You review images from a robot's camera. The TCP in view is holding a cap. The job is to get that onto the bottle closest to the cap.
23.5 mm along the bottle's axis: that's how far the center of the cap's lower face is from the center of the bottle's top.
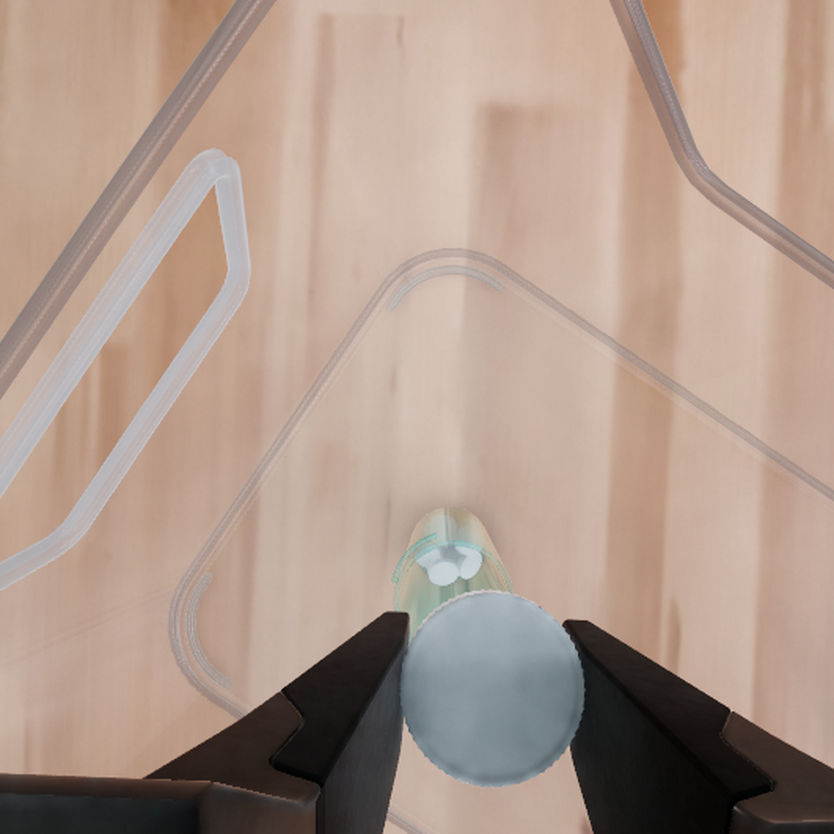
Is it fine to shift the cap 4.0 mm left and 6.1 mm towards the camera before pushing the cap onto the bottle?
Not yet. Tilt the cap's back end 11 degrees away from the camera, pivoting on its leading end. Then make that move, and slide it straight on.

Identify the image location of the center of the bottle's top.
[454, 601]

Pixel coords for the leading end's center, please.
[488, 679]

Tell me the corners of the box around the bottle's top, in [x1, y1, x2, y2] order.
[392, 540, 515, 662]

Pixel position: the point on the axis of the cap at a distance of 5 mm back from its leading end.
[491, 685]

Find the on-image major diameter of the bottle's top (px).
123

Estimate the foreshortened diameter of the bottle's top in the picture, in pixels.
120

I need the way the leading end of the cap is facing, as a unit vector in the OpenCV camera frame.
[-0.01, 0.18, 0.98]

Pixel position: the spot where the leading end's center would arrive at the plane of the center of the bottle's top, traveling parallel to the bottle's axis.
[479, 630]

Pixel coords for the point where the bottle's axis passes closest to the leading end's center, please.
[457, 643]
